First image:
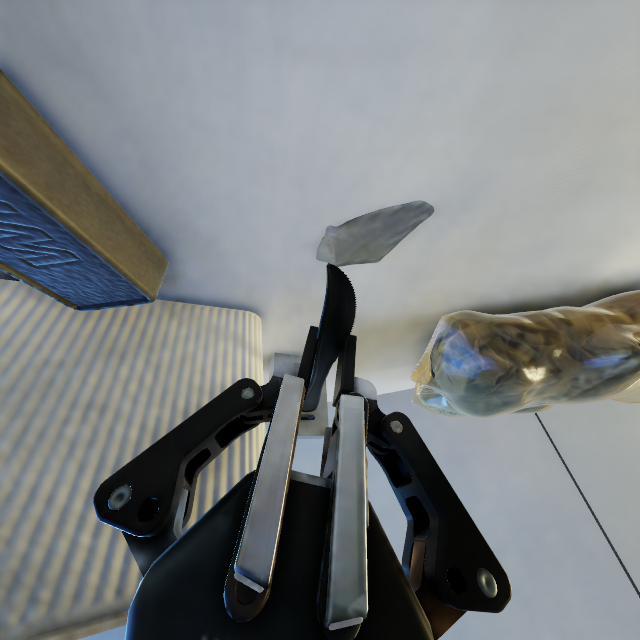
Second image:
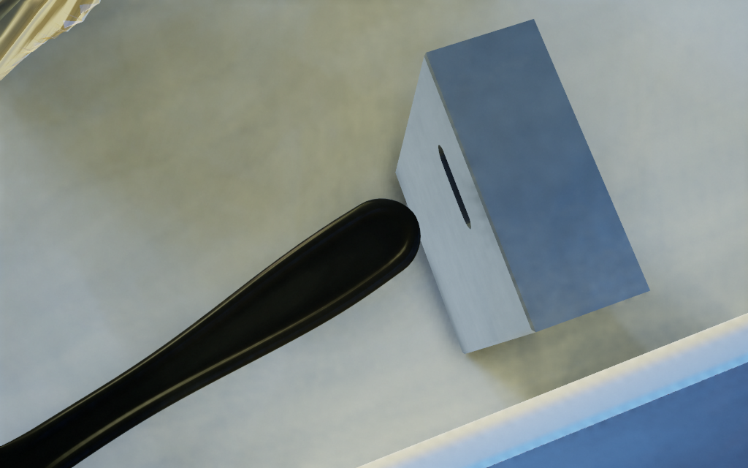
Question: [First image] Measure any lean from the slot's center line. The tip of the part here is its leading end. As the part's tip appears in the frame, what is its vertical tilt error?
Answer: Tip tilted down
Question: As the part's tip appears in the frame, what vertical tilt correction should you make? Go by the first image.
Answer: Tip tilted up
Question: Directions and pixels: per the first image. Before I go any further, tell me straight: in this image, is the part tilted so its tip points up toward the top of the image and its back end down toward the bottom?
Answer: No
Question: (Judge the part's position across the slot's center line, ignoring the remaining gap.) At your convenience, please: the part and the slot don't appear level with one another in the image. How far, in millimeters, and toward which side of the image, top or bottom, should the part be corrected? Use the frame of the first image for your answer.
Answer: Toward the bottom, 4.7 mm
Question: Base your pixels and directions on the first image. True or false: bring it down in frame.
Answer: True
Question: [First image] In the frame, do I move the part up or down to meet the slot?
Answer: down
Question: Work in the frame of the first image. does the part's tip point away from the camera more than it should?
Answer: yes
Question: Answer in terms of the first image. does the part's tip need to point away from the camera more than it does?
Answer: no
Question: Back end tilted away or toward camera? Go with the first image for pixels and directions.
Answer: toward
